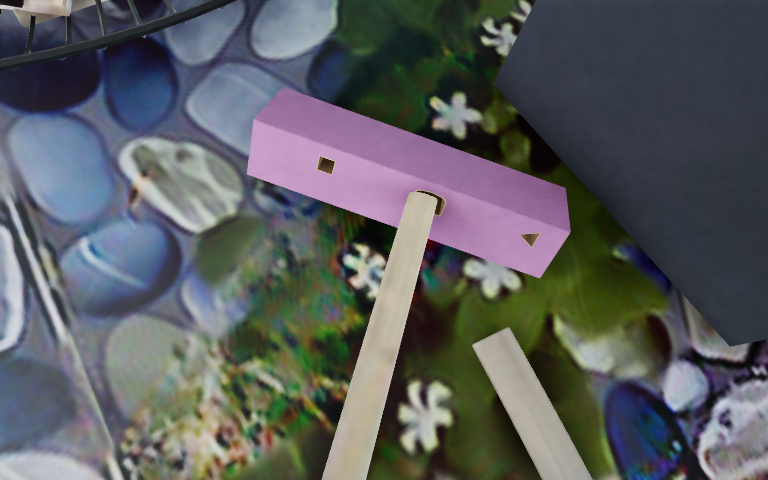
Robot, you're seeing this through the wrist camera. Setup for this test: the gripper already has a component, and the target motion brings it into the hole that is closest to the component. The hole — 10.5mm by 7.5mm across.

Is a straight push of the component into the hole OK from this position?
No. Swing the component's back end 12 degrees nearer to the camera, pivoting on its leading end. Roll it 6 degrees clockwise, as seen from its back end. Shift the component 2 mm to the right and 2 mm further from the camera. Then slide it straight in.
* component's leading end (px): [422, 198]
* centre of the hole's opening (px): [428, 201]
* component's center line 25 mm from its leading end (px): [406, 256]
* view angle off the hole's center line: 34 degrees
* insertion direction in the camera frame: [0.20, -0.60, 0.77]
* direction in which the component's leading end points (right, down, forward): [0.24, -0.75, 0.62]
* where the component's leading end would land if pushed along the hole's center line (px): [423, 195]
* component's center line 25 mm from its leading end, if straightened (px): [410, 245]
